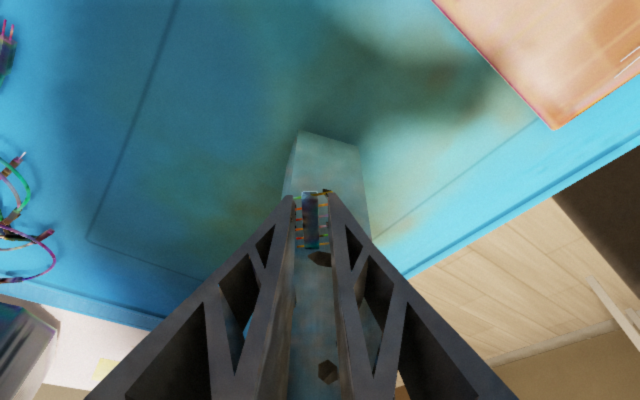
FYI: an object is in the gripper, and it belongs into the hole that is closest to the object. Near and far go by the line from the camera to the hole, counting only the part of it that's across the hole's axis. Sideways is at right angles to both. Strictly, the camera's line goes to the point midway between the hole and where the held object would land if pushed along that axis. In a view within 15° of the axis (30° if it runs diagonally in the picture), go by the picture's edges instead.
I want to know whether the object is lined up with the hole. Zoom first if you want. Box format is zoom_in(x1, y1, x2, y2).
zoom_in(240, 150, 410, 320)
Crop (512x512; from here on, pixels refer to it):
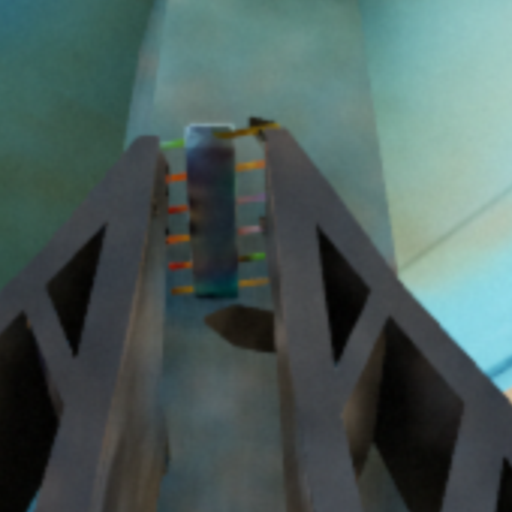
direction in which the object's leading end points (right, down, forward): [0.00, 0.73, 0.68]
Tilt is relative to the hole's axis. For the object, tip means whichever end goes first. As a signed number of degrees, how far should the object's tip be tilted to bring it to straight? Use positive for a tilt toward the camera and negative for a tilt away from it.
+7°
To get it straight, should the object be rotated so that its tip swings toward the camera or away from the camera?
Toward the camera
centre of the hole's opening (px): [263, 330]
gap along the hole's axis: 3.0 mm
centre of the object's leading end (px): [224, 293]
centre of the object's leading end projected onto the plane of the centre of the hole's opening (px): [213, 315]
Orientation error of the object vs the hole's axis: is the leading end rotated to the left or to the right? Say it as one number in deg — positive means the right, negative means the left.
17
